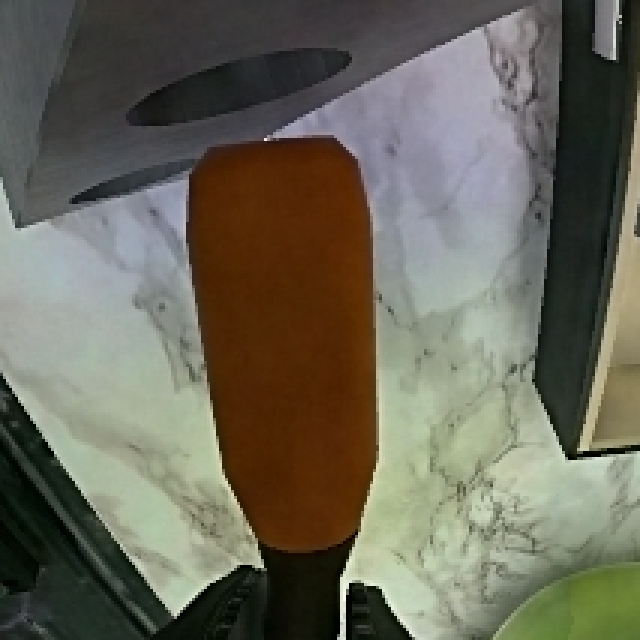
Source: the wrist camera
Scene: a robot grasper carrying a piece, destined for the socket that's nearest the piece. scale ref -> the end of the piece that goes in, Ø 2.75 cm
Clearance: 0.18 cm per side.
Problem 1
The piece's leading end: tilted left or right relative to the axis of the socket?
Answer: right
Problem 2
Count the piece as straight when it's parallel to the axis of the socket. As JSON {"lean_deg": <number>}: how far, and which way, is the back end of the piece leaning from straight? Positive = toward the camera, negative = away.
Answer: {"lean_deg": -7.8}
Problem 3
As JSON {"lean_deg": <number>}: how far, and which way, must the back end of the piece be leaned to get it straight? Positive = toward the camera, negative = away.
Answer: {"lean_deg": 7.8}
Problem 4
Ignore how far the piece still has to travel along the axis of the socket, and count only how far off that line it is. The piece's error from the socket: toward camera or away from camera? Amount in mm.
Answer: Away from camera, 8.3 mm.
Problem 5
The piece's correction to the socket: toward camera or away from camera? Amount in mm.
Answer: Toward camera, 8.3 mm.
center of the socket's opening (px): [238, 89]
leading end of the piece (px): [273, 137]
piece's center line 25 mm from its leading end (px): [281, 299]
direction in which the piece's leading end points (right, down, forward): [-0.04, -0.89, -0.46]
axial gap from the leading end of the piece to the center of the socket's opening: 6.8 mm
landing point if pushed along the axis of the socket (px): [260, 95]
